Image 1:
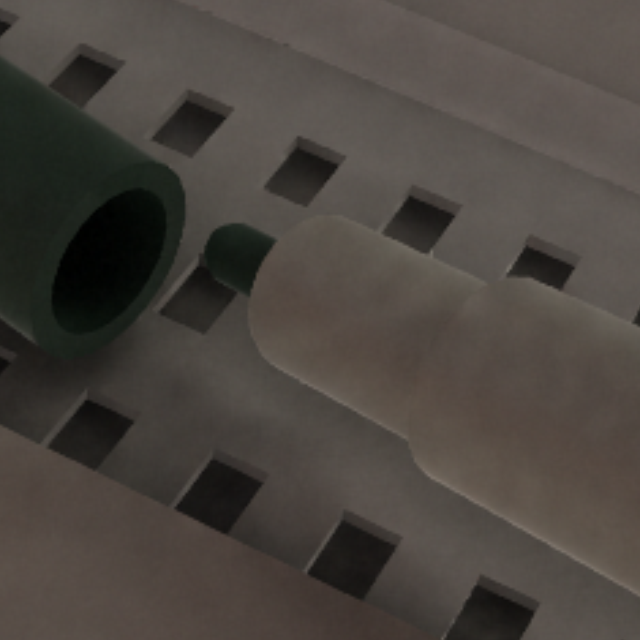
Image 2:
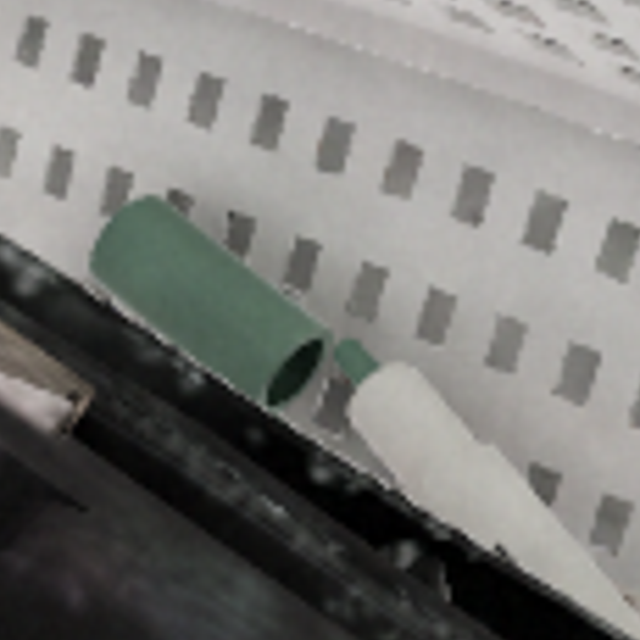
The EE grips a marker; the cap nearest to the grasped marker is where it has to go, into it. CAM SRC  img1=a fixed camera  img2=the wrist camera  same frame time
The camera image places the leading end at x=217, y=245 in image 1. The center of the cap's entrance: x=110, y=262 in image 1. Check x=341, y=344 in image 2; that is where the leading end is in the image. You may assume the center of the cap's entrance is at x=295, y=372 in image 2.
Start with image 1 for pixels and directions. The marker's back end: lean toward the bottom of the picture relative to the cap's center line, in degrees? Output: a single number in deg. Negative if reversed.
-5
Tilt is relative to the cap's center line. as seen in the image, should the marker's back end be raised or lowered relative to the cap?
it should be lowered.
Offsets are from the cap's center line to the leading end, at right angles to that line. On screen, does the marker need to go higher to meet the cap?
No
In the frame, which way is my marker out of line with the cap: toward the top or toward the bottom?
top
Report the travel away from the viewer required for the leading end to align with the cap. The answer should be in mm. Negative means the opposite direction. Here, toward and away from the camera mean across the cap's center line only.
-4.5
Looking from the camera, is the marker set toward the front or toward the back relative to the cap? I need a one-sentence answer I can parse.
It is set toward the back.
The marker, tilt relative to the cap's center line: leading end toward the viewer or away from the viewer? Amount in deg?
Away, 15°
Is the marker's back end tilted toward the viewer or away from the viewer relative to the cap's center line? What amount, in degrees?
Toward, 15°
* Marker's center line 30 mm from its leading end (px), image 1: x=577, y=428
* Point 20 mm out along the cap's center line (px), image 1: x=349, y=431
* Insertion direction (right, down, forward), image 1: [-0.72, -0.59, 0.37]
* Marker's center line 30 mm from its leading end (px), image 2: x=489, y=523
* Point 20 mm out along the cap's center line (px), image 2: x=419, y=472
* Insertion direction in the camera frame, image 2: [-0.77, -0.61, 0.21]
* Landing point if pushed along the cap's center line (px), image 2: x=321, y=328
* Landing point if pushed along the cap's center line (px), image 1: x=181, y=221
